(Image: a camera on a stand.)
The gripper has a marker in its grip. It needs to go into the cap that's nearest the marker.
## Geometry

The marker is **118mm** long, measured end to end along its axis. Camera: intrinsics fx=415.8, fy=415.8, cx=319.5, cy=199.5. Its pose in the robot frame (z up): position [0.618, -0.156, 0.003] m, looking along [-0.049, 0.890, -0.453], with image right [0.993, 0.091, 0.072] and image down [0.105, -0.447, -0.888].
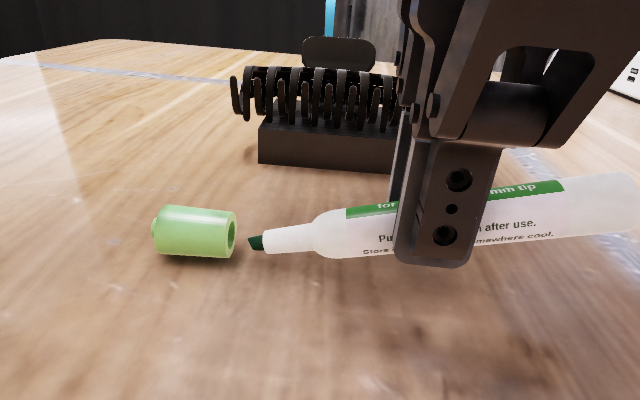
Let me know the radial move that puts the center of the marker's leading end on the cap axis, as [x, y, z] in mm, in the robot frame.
[0.0, 0.6, 1.9]
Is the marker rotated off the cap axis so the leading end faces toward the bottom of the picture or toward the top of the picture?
Down
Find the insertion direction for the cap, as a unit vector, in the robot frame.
[-1.00, -0.03, -0.01]
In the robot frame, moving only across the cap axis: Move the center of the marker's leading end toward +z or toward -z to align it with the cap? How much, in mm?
1.9 mm +z
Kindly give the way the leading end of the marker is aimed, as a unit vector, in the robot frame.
[-0.97, -0.02, -0.25]
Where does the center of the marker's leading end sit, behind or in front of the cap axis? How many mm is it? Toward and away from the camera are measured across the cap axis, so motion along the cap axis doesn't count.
0.6 mm behind
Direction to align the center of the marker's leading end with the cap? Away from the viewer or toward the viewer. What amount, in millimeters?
0.6 mm toward
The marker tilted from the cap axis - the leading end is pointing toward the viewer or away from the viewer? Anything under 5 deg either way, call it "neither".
Away
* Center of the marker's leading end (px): [247, 242]
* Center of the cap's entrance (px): [231, 234]
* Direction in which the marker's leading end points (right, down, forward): [-0.98, 0.13, 0.14]
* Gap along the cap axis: 5.6 mm
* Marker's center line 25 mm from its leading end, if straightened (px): [320, 248]
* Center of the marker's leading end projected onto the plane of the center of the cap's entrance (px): [230, 240]
